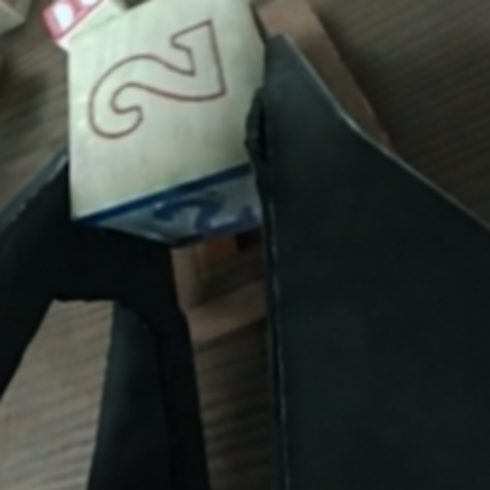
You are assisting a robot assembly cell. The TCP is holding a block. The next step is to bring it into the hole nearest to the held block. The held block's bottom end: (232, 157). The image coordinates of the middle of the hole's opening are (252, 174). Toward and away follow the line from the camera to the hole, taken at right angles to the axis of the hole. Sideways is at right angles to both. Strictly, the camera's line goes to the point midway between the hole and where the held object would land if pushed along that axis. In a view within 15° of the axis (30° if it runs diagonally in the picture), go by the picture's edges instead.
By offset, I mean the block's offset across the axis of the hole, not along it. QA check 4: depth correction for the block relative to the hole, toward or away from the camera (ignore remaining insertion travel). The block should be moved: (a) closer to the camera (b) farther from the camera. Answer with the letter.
b
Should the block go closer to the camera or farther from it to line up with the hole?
Farther
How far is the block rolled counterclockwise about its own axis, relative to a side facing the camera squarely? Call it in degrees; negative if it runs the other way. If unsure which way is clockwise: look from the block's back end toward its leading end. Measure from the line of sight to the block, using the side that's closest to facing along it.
-33.7
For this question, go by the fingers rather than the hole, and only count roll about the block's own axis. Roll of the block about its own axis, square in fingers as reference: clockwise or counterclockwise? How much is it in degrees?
0.3° clockwise
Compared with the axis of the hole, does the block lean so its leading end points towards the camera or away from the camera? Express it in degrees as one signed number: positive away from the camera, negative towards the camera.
8.6
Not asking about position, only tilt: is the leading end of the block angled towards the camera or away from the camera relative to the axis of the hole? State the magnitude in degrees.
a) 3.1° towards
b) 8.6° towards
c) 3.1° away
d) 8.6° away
d
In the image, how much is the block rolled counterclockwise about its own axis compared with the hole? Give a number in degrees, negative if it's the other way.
-8.0
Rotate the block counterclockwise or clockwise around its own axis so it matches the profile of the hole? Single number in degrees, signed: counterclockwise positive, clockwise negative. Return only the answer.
8.0
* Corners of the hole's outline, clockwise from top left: (184, 151), (289, 94), (339, 204), (210, 264)
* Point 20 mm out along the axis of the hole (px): (209, 136)
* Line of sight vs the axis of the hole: 33.9°
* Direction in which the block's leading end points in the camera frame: [0.33, 0.34, 0.88]
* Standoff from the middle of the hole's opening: 15.3 mm
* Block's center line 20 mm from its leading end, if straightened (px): (175, 107)
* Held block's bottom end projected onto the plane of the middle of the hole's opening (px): (263, 184)
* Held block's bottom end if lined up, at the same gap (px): (221, 146)
